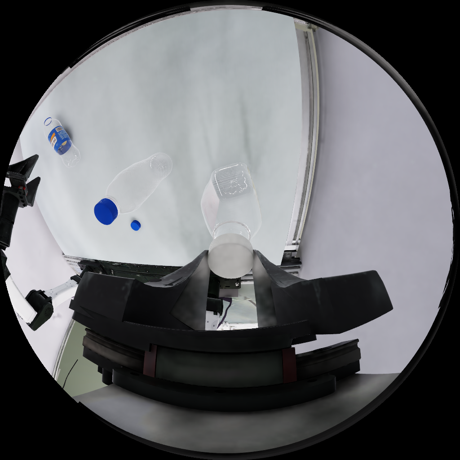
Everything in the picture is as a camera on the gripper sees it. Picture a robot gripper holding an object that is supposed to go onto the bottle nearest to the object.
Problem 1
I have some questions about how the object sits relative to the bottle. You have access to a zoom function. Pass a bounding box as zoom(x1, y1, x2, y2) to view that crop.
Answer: zoom(200, 190, 300, 290)
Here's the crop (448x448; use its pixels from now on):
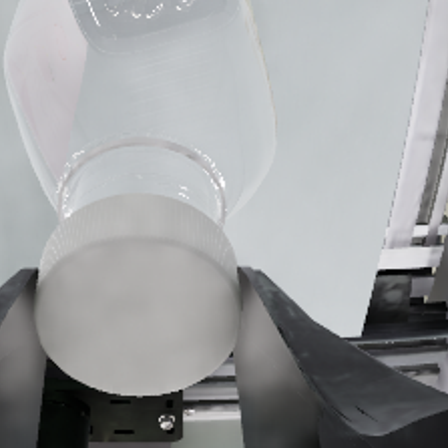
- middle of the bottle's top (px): (140, 254)
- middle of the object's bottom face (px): (138, 278)
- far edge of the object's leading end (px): (136, 351)
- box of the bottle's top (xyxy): [62, 191, 219, 309]
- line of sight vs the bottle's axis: 42 degrees
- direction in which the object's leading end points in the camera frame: [0.02, -0.48, 0.88]
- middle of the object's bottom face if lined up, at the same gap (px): (139, 293)
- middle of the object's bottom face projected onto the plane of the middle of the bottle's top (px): (140, 239)

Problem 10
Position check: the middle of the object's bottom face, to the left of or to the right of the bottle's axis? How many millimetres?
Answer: left, 0.2 mm

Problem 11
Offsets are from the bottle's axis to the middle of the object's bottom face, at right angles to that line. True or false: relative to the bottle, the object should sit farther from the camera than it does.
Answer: True

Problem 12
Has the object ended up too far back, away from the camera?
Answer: No

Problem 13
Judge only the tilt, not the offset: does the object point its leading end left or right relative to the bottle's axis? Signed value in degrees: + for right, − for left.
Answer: 0

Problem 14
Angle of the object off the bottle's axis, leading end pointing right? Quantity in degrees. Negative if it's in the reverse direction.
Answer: 0

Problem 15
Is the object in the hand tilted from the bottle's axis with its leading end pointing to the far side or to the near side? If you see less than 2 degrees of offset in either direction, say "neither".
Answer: far side

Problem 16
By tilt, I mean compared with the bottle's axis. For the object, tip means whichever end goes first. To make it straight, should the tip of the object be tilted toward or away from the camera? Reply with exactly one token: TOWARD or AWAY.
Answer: TOWARD
